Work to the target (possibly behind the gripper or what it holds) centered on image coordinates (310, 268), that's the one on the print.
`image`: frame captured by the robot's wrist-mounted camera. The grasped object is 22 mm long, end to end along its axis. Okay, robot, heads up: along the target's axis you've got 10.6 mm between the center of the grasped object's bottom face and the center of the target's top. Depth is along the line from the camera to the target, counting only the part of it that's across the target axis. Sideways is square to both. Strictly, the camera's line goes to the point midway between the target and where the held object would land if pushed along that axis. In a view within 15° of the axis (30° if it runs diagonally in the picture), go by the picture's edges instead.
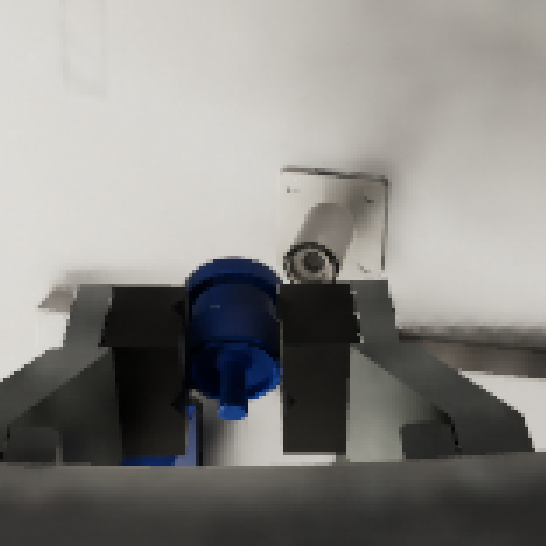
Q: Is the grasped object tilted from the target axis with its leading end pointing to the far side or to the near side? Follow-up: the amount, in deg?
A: Near side, 9 degrees
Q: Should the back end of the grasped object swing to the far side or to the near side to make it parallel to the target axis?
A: Near side
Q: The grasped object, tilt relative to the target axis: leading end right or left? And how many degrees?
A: Left, 19 degrees
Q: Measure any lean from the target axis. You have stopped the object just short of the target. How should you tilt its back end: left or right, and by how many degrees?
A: Left, 19°
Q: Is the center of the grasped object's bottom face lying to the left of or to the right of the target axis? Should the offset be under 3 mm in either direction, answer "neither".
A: Left
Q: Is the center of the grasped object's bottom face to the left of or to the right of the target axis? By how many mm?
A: Left, 8 mm
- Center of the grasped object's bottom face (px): [234, 292]
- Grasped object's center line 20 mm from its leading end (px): [233, 400]
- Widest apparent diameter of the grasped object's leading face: 104 px
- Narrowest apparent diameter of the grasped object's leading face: 73 px
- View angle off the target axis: 29 degrees
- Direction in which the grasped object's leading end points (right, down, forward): [0.01, -0.51, 0.86]
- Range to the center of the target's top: 16.0 cm
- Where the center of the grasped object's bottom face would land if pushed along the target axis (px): [253, 259]
